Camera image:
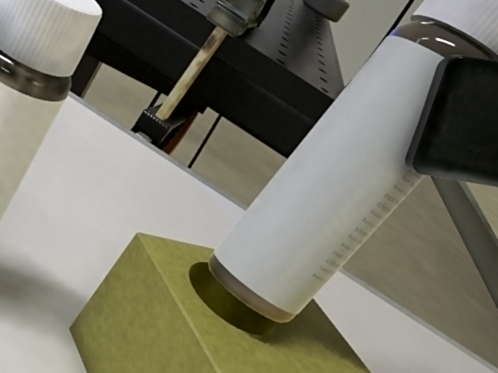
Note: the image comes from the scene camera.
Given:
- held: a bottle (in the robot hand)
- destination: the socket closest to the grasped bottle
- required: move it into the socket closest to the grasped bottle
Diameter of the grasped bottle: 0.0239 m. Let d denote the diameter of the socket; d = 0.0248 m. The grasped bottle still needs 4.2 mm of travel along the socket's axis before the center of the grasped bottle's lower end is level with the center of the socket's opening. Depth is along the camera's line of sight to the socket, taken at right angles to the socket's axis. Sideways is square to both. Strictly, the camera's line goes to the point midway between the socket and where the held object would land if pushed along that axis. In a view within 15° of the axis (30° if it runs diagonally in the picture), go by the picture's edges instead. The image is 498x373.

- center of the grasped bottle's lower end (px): (245, 292)
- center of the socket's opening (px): (232, 297)
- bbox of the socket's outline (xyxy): [188, 262, 275, 335]
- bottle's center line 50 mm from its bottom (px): (403, 108)
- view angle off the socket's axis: 65 deg
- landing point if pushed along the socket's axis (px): (234, 304)
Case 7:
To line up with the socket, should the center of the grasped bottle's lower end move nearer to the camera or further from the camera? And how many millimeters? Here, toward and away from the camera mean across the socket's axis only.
further, 2.6 mm
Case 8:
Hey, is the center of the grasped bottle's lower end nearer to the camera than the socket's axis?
yes
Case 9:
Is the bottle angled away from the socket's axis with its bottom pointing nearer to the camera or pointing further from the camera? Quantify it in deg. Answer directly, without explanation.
nearer, 13 deg
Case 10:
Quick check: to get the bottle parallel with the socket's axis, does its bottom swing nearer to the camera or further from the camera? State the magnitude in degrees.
further, 13 deg
